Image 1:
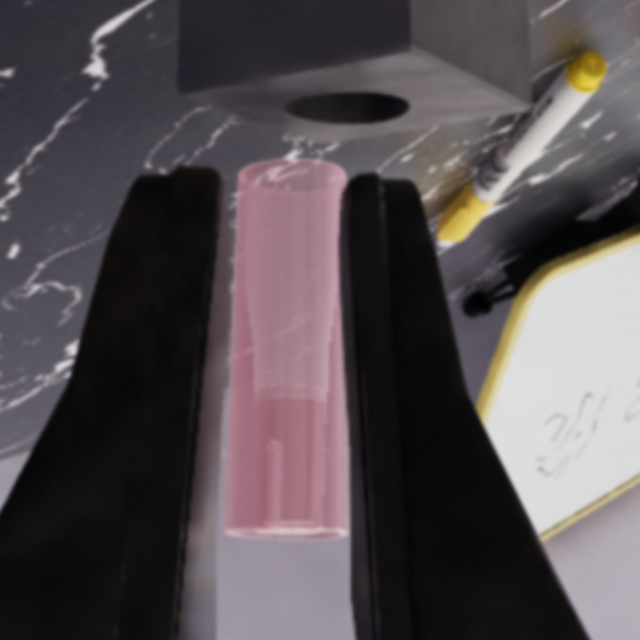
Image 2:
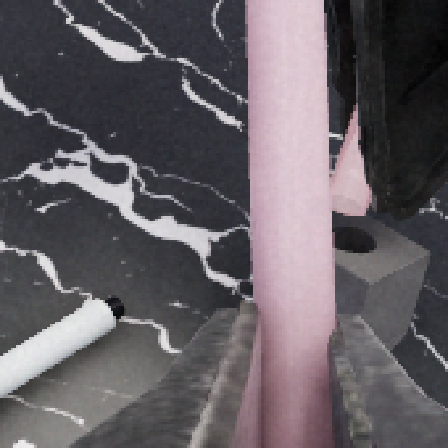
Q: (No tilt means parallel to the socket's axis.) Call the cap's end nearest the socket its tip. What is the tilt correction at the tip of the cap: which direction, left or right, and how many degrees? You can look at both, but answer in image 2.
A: Right, 6.4°

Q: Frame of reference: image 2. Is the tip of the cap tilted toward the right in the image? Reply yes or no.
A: no

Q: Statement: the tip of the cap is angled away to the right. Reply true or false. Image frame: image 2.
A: false

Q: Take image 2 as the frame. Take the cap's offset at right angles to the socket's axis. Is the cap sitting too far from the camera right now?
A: Yes

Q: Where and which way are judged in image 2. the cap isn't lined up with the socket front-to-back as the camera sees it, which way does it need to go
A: forward, toward the camera

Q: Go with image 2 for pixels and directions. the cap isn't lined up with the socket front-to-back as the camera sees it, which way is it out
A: back, away from the camera

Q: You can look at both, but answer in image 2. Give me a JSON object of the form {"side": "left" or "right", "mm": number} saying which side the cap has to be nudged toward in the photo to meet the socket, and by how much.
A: {"side": "right", "mm": 3.7}

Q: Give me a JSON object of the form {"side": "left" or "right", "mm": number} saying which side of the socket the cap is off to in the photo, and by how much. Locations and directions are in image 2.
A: {"side": "left", "mm": 3.7}

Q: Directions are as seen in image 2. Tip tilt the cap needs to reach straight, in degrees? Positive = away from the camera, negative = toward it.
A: +3.4°
